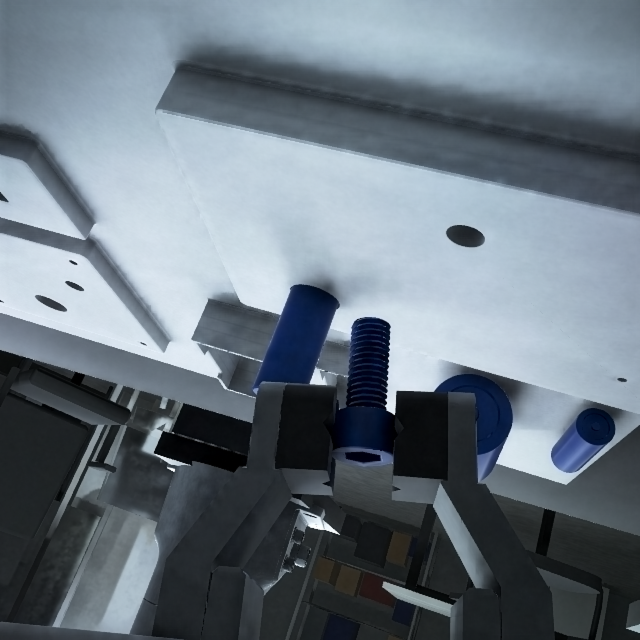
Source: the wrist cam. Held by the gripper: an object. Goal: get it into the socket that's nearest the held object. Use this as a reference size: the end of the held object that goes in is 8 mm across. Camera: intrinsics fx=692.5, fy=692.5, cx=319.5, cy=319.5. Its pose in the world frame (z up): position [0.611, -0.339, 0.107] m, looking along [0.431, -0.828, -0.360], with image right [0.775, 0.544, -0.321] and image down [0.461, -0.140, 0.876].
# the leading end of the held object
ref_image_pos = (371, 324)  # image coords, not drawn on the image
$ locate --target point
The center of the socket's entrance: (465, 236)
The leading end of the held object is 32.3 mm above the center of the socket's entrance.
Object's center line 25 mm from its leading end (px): (363, 440)
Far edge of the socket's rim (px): (461, 245)
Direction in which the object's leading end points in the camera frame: [0.09, -0.88, 0.46]
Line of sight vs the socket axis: 59 degrees
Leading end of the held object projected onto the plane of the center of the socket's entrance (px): (413, 198)
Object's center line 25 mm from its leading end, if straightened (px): (333, 437)

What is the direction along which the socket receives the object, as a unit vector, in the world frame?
[0.00, 0.00, -1.00]

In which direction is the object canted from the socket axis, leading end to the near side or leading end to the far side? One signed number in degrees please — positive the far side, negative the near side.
5

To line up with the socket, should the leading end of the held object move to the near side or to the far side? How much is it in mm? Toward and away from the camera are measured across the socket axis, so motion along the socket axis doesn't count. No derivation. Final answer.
Far side, 9.4 mm

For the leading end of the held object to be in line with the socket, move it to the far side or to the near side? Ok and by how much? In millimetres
Far side, 9.4 mm

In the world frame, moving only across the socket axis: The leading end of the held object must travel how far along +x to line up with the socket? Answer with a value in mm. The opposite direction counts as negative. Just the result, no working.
16.8

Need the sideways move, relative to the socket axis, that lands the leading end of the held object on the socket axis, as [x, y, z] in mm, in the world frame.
[16.8, 0.2, 0.0]

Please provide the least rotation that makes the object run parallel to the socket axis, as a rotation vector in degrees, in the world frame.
[12, -8, 0]

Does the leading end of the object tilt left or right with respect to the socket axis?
Left

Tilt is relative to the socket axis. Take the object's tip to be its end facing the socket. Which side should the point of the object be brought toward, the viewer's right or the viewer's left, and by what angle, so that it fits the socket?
The viewer's right, 14°
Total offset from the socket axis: 16.8 mm
